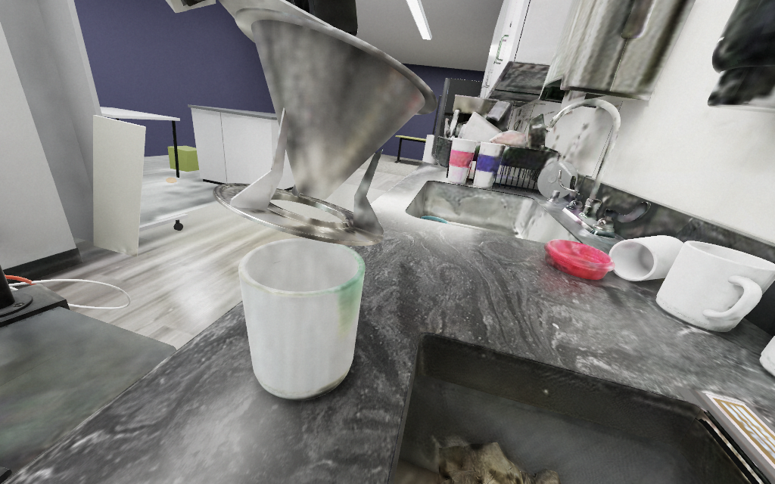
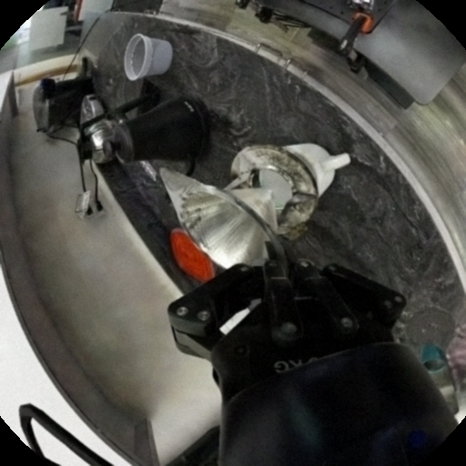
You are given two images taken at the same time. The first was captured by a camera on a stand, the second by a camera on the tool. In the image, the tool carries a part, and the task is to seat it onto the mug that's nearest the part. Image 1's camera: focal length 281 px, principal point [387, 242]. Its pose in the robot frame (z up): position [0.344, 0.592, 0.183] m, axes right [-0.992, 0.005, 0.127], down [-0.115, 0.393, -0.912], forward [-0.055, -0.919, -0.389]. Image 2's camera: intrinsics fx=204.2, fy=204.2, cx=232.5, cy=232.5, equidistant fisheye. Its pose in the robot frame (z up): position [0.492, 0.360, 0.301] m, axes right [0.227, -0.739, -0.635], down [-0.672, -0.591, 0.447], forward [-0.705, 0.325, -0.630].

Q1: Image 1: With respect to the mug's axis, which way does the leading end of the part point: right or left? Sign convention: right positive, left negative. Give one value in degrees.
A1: -14
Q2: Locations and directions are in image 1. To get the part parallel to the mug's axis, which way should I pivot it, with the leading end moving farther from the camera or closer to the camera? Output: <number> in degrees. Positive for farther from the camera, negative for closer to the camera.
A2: +5
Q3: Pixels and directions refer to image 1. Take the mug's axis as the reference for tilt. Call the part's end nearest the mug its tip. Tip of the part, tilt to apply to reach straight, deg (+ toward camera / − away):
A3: -5°
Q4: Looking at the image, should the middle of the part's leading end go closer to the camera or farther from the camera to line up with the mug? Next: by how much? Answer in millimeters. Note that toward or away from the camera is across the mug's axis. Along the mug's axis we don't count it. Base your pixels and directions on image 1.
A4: Farther, 1.4 mm
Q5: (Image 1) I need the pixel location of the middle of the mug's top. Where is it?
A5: [305, 260]
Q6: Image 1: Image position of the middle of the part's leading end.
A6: [306, 212]
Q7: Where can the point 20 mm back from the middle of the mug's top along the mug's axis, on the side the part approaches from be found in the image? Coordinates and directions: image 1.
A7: [306, 233]
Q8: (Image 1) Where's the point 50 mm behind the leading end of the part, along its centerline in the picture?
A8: [329, 132]
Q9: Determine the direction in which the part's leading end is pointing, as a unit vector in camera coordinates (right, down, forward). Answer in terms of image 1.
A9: [-0.33, 0.92, 0.24]
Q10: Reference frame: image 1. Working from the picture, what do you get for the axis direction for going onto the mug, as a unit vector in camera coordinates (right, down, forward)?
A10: [-0.13, 0.91, 0.39]
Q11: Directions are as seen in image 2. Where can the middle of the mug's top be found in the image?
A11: [287, 181]
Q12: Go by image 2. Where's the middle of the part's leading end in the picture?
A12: [272, 188]
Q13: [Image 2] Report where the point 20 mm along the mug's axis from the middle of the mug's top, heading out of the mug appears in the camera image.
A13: [279, 185]
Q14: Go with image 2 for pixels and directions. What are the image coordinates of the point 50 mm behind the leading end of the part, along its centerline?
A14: [247, 218]
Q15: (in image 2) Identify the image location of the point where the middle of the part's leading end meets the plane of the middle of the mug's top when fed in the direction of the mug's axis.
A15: [286, 180]
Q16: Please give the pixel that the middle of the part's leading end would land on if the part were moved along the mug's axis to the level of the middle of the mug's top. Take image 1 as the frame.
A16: [305, 261]
